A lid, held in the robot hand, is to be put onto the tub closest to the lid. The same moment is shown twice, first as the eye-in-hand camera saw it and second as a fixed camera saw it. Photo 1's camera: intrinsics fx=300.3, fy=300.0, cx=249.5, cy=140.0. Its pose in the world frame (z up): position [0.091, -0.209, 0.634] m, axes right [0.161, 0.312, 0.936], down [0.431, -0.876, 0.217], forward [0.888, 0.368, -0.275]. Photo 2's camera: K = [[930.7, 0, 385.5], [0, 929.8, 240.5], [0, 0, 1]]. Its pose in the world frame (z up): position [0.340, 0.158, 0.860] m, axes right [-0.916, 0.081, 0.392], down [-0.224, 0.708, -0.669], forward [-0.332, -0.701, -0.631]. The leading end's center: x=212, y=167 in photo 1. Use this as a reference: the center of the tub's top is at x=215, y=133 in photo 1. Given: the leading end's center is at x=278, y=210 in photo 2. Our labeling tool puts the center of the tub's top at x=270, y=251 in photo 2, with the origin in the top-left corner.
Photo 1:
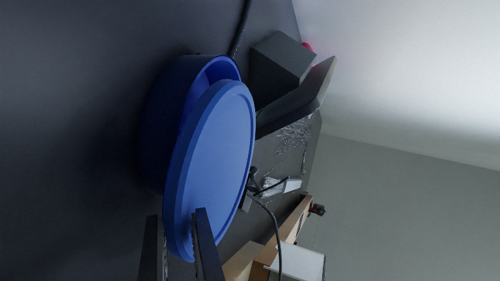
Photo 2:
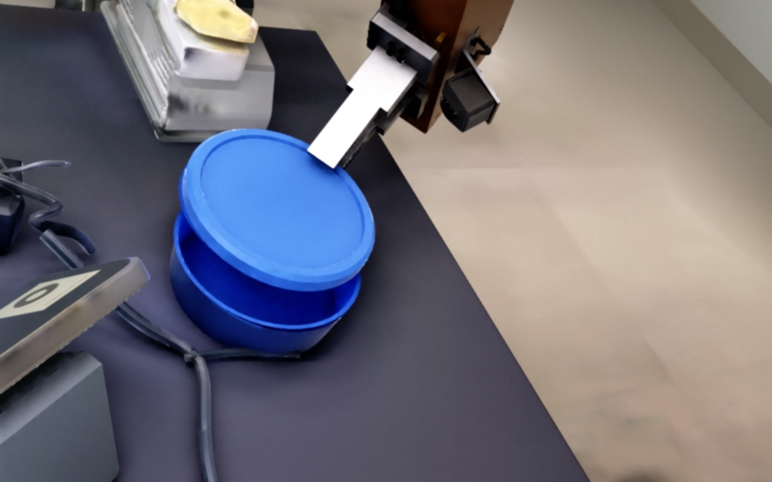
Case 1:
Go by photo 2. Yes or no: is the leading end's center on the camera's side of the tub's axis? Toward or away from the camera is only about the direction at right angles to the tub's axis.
No
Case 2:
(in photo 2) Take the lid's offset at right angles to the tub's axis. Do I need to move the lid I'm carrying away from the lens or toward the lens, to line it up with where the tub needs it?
I need to move it toward the lens.
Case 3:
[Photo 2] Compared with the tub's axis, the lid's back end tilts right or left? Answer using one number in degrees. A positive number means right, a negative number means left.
0
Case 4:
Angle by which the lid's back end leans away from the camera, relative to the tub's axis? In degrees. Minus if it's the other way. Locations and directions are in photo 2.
0
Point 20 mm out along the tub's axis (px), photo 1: x=246, y=141
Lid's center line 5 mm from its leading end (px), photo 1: x=220, y=169
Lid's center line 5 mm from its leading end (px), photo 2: x=282, y=203
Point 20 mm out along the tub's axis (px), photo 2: x=284, y=221
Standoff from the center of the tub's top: 7.1 mm
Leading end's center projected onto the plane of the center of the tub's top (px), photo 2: x=274, y=220
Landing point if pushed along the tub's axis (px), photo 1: x=201, y=164
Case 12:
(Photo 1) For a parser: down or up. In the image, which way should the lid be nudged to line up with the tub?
up
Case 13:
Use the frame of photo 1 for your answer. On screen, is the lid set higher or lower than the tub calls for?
lower
